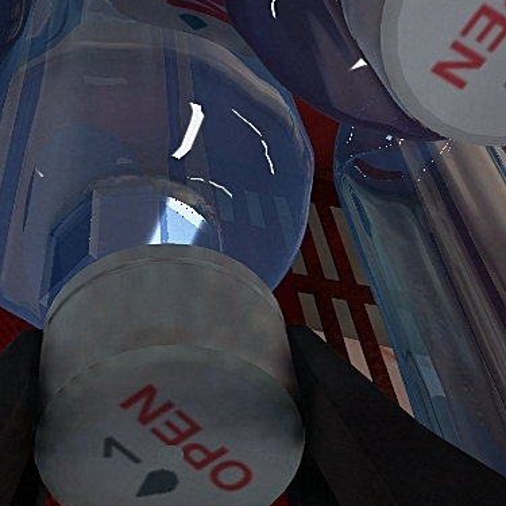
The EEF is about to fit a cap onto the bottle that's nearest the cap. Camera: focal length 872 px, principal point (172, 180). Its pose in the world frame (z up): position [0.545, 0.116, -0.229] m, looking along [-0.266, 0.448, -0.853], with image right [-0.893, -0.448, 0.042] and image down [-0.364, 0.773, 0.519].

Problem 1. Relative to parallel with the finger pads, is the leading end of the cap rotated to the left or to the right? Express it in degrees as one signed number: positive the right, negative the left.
-1

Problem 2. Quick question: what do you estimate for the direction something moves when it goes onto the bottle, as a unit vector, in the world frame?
[0.00, 0.00, -1.00]

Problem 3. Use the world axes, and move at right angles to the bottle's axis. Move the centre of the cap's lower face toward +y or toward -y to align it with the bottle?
+y

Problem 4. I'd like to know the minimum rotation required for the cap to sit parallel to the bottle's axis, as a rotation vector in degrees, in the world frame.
[-2, -1, 0]

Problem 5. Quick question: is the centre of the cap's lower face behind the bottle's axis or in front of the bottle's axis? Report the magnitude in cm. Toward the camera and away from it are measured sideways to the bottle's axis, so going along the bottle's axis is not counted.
0.03 cm behind

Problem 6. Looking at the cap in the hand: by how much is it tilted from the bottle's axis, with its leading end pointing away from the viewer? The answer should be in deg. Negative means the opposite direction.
2

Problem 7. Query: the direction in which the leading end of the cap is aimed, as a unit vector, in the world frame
[-0.02, 0.04, -1.00]
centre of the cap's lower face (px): (163, 343)
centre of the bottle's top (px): (135, 325)
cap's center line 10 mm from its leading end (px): (167, 395)
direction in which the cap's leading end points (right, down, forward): [-0.05, -0.48, 0.87]
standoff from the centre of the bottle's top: 0.33 cm
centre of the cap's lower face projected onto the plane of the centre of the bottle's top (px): (163, 326)
